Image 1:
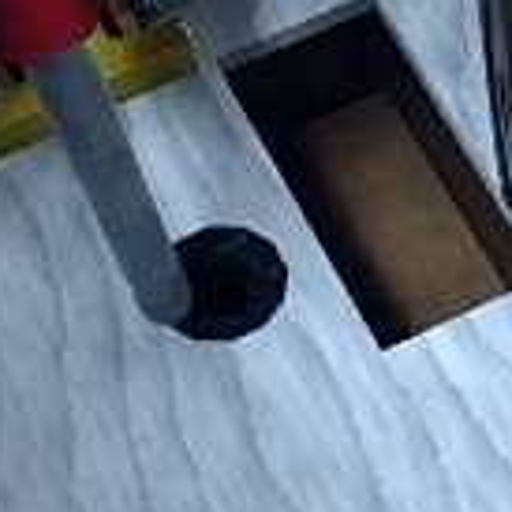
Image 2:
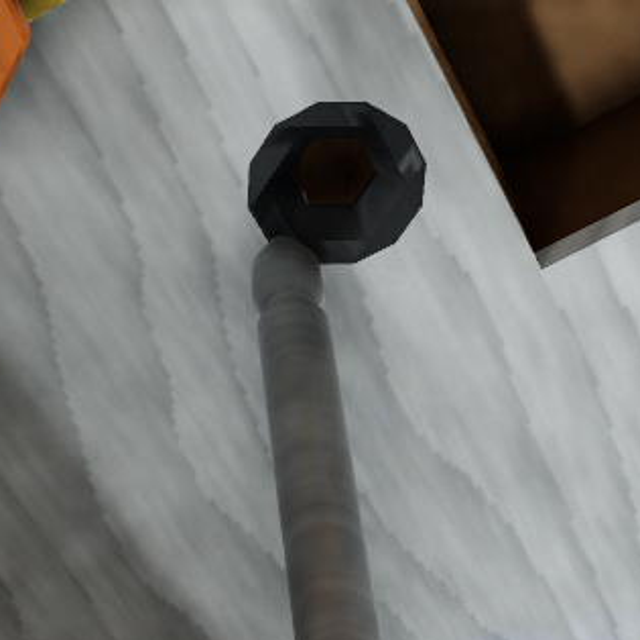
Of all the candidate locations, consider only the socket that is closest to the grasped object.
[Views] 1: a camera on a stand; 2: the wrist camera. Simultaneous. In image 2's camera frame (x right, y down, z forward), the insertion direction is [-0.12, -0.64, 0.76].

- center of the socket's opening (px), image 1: (220,282)
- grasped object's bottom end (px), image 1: (172,315)
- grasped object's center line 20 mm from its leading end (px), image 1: (111,179)
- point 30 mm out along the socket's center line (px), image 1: (150,25)
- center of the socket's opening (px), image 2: (337,184)
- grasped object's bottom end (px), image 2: (281,246)
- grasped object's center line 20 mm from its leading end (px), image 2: (313,471)
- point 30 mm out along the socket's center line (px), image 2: (420,496)
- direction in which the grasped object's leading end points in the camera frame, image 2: [-0.10, -0.70, 0.71]
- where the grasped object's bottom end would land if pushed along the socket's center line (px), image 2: (279,239)
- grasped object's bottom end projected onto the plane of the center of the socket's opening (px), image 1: (174,321)

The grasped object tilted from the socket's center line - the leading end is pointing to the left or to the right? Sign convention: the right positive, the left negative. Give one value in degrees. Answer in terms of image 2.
2

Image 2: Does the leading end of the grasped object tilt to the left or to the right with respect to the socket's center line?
right

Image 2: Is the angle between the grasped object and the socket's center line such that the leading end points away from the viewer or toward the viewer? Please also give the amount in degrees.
4° toward

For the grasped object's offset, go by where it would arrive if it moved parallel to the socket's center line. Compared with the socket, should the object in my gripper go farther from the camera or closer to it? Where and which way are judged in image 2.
It should go closer to the camera.

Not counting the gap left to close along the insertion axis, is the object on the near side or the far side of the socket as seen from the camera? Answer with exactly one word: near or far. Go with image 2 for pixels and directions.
far

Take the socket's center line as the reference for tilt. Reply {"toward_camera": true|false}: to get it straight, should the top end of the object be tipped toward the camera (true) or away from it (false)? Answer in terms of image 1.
{"toward_camera": false}

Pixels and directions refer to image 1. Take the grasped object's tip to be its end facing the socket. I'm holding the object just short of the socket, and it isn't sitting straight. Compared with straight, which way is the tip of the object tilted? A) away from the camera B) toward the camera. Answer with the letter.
A
